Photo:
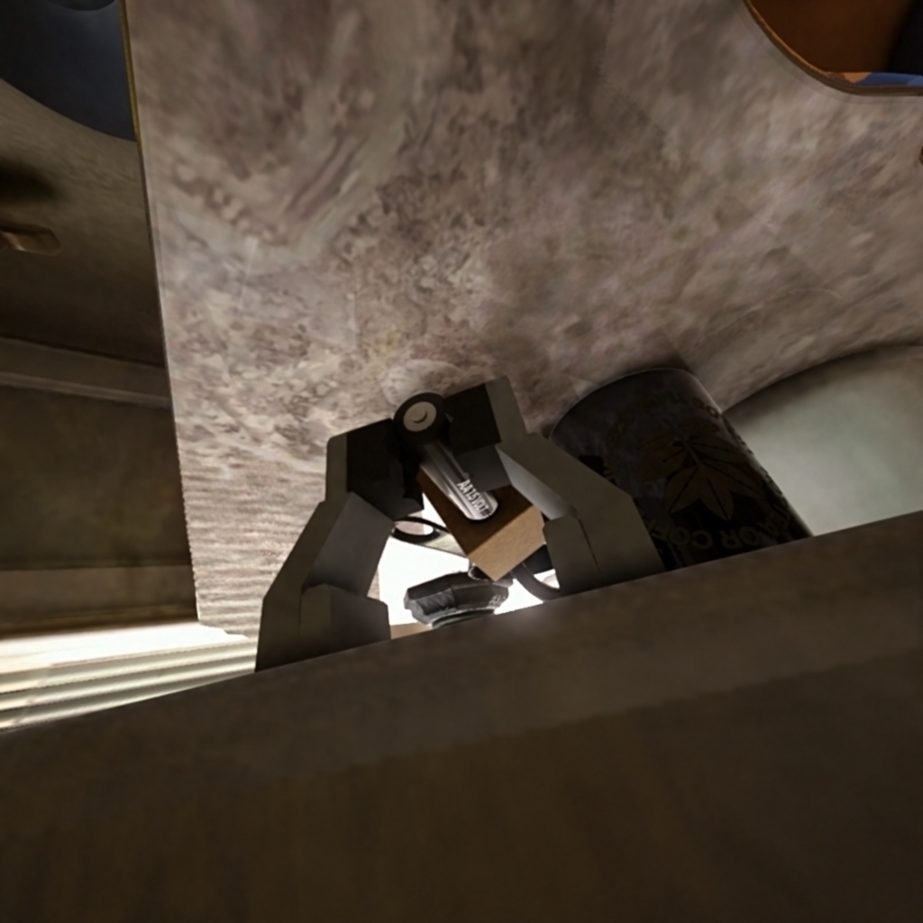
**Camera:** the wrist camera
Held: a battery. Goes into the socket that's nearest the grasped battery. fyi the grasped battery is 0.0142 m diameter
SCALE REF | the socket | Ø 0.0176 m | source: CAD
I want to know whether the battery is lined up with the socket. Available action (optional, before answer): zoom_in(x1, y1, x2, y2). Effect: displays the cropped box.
zoom_in(410, 410, 560, 560)
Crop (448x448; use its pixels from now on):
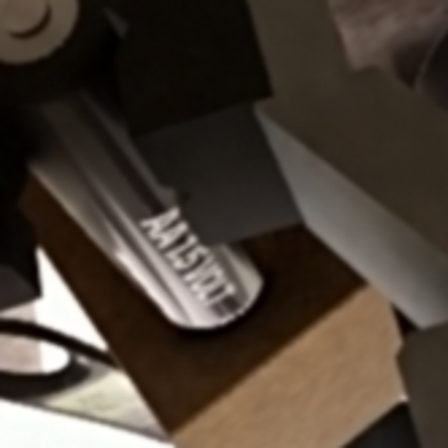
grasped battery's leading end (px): (205, 268)
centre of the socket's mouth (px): (201, 265)
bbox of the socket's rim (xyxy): [128, 195, 277, 339]
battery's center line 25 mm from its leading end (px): (134, 168)
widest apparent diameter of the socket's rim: 154 px
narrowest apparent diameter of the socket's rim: 138 px
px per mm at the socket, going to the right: 8.6
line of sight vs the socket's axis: 26.6°
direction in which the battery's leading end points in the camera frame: [0.30, 0.46, 0.84]
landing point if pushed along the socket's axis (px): (210, 275)
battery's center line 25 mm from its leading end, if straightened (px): (137, 167)
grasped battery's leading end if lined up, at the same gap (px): (195, 257)
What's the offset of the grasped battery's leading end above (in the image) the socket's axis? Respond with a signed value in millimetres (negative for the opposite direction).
-1
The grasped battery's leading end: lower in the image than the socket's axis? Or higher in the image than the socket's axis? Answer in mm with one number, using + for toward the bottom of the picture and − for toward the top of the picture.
1
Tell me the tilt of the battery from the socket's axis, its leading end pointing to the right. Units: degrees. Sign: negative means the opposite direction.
0.6
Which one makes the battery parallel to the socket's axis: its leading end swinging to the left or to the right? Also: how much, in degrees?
0.6° left
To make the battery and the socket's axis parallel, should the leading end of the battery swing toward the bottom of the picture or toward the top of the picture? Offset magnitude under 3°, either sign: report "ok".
ok
